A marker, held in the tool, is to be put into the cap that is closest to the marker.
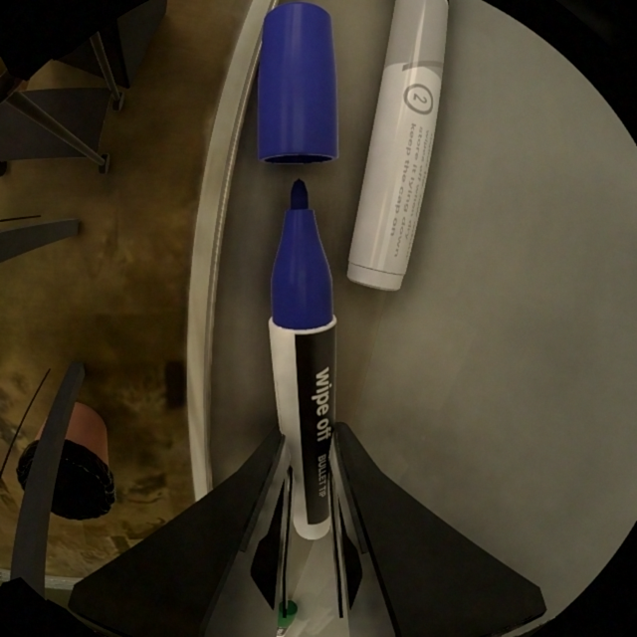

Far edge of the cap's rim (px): (298, 162)
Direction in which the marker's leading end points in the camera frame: [-0.01, -0.93, -0.37]
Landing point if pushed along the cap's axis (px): (298, 160)
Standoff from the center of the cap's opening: 0.4 cm
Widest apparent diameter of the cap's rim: 68 px
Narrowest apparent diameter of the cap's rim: 8 px
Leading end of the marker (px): (298, 178)
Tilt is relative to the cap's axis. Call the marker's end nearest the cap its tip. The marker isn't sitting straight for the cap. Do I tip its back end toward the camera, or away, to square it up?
Away
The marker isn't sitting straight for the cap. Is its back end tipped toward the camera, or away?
Toward
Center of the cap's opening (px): (298, 159)
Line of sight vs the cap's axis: 82.9°
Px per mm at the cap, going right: 4.5
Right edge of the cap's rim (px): (332, 159)
